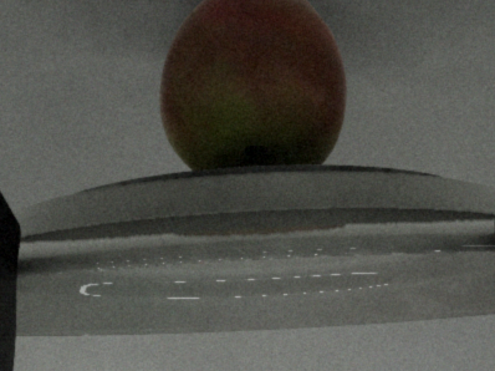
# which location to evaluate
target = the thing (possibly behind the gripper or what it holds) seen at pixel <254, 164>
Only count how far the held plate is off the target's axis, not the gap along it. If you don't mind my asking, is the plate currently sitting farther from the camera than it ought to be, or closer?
closer
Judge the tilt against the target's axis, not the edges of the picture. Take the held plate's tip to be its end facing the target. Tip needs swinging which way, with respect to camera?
Away from the camera.
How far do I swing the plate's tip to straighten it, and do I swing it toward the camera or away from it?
20°, away from the camera
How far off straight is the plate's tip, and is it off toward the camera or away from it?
20°, toward the camera
